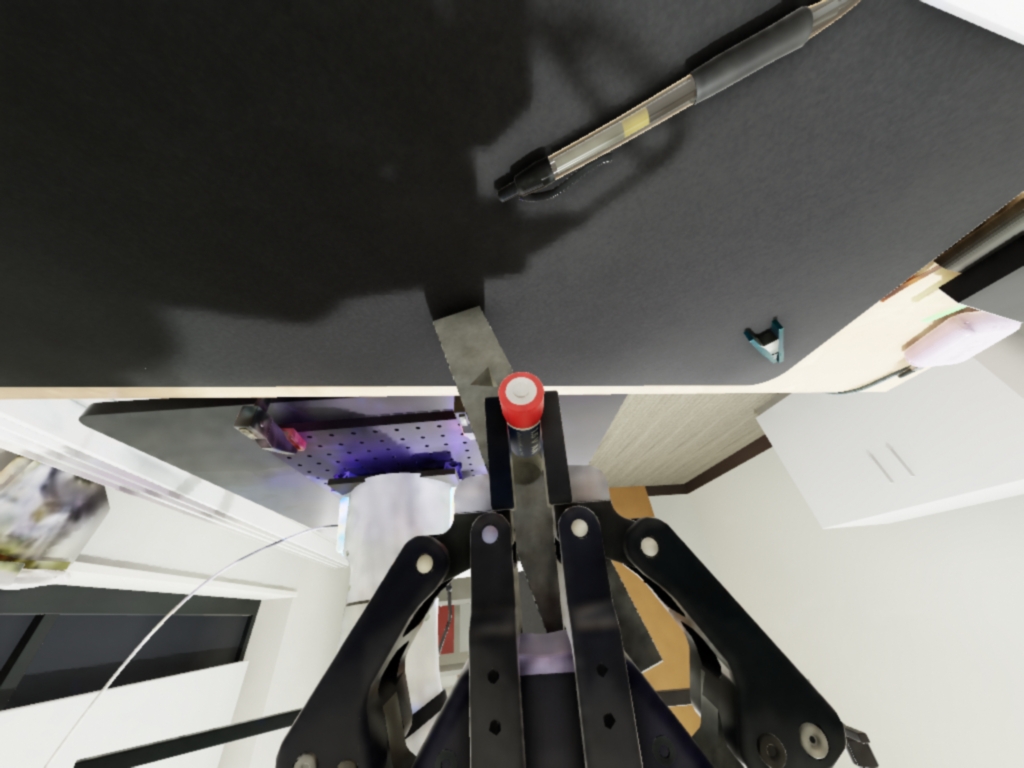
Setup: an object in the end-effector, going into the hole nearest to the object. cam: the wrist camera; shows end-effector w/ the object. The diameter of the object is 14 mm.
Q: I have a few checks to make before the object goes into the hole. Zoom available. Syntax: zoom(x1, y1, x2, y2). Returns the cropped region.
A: zoom(460, 360, 610, 510)
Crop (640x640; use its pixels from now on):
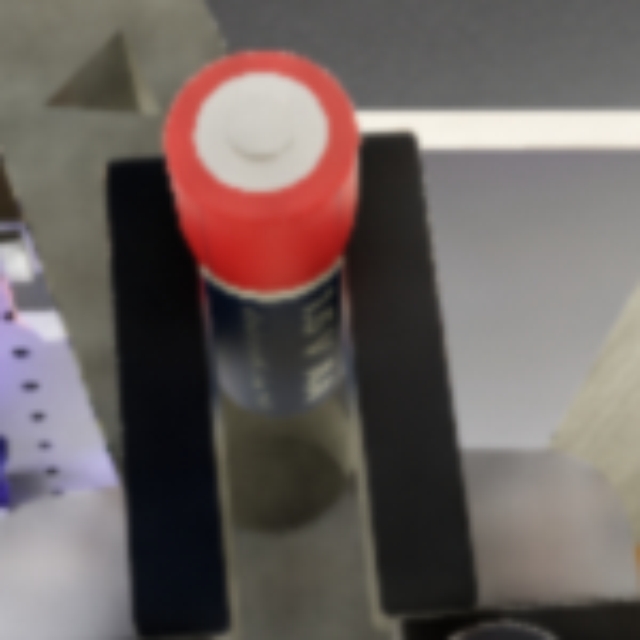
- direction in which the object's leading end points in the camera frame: [0.06, 0.48, 0.87]
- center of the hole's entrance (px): (270, 448)
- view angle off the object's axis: 19°

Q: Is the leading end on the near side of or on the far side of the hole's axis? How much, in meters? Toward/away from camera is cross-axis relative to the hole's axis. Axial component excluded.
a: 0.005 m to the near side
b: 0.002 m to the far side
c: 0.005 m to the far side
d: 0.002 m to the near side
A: c

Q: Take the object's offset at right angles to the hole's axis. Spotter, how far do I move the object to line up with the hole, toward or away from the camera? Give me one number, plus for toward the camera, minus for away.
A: +5 mm
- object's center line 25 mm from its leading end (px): (271, 261)
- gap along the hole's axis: 0.013 m
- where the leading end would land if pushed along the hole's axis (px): (284, 401)
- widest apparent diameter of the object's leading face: 136 px
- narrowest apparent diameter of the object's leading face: 130 px

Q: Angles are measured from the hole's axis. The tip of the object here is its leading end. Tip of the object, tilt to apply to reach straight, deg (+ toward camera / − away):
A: 6°

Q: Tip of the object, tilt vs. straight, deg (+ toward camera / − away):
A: -6°
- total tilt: 6°
